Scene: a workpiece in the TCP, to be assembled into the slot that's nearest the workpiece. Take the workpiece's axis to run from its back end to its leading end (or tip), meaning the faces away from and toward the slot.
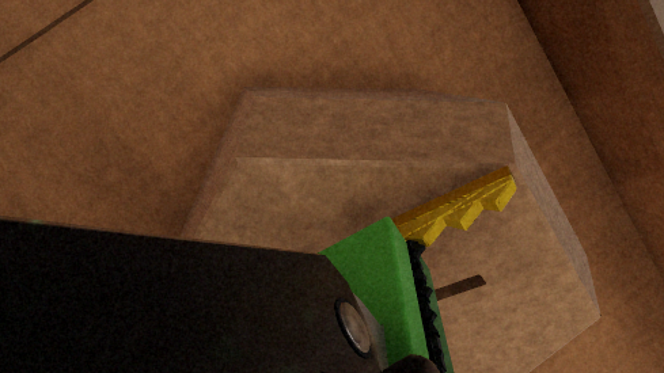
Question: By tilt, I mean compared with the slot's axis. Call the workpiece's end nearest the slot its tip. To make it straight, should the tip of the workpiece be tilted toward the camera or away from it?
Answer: The tip should be tilted 11° toward the camera.
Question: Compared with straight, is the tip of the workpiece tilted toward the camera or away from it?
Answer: The tip is tilted 11° away from the camera.
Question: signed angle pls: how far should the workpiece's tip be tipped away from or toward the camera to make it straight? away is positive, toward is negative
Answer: -11°
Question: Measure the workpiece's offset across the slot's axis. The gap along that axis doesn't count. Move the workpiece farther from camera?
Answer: Yes
